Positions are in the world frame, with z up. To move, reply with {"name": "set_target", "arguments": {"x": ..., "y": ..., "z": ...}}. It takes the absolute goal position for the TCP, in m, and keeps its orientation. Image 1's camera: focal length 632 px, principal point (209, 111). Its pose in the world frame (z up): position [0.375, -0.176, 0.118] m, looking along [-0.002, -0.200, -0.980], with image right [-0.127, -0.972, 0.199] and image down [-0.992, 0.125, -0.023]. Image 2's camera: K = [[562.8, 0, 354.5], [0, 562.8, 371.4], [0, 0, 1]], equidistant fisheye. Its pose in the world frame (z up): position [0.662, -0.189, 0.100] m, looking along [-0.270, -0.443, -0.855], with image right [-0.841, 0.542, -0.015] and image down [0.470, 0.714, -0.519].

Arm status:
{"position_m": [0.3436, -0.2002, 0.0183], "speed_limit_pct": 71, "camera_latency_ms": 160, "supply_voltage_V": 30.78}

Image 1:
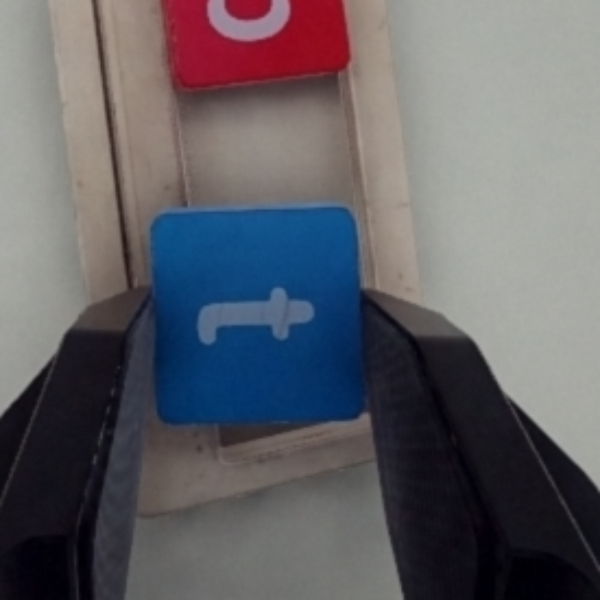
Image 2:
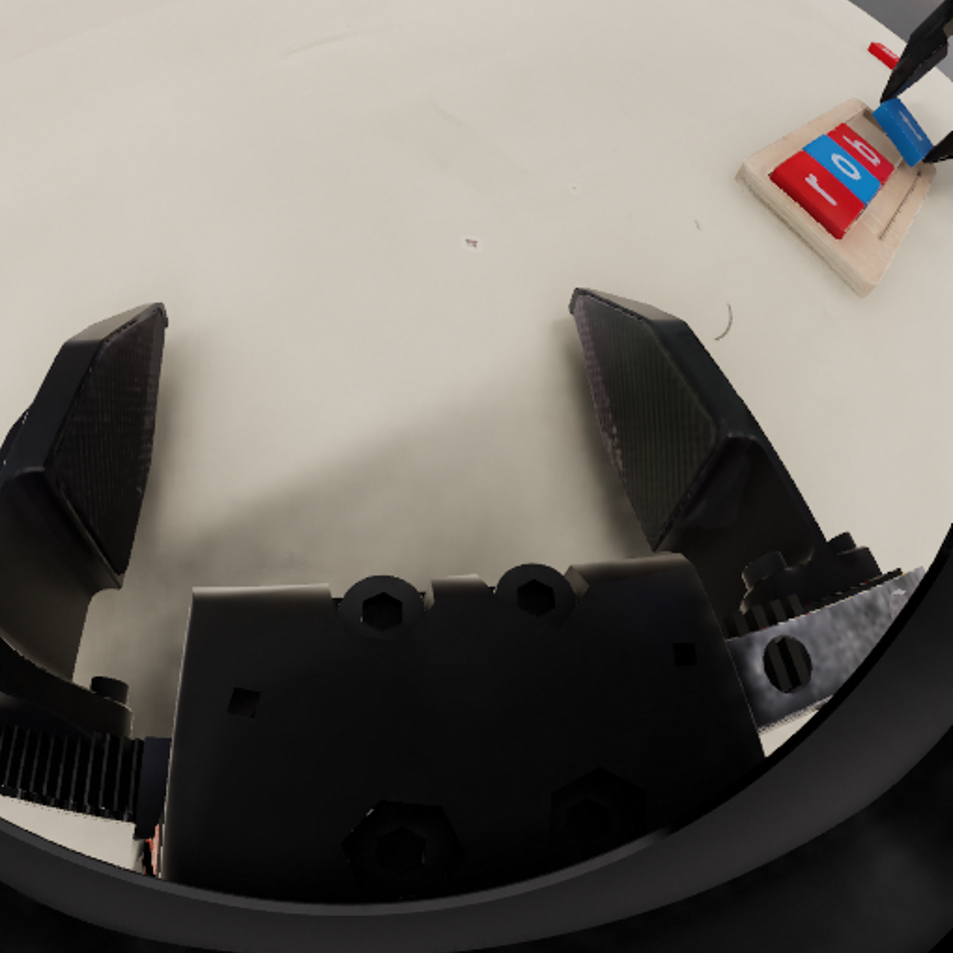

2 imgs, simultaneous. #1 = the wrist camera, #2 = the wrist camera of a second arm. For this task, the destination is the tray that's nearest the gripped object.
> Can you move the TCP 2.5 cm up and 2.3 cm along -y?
{"name": "set_target", "arguments": {"x": 0.3436, "y": -0.2232, "z": 0.0433}}
